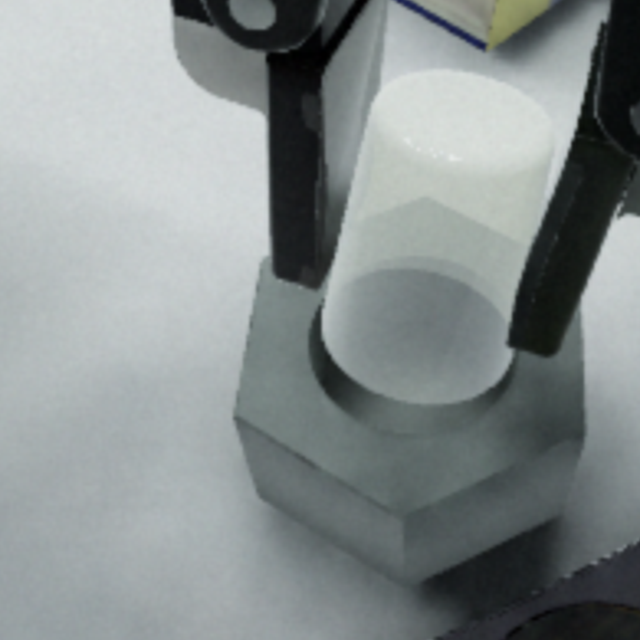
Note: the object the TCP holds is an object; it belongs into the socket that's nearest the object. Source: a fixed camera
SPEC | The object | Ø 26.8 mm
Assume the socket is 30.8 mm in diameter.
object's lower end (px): x=418, y=332
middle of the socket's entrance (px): x=414, y=339
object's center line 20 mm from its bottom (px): x=443, y=217
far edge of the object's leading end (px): x=415, y=269
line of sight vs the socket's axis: 34°
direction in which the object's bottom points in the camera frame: [-0.19, 0.70, 0.69]
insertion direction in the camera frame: [-0.04, 0.55, 0.84]
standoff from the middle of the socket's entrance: 6.2 mm
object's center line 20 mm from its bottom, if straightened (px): x=418, y=239
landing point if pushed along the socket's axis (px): x=417, y=356

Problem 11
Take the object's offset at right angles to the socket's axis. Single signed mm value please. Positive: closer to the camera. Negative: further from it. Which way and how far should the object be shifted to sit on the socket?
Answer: -2.9

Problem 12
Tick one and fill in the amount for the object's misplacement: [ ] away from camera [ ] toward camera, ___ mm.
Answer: Toward camera, 2.9 mm

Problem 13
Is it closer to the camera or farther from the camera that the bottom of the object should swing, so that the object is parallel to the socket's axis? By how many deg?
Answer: 12° farther

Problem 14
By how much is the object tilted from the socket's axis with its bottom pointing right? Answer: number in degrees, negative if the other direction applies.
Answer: -9

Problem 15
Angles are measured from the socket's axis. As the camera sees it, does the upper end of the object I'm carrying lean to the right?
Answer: Yes
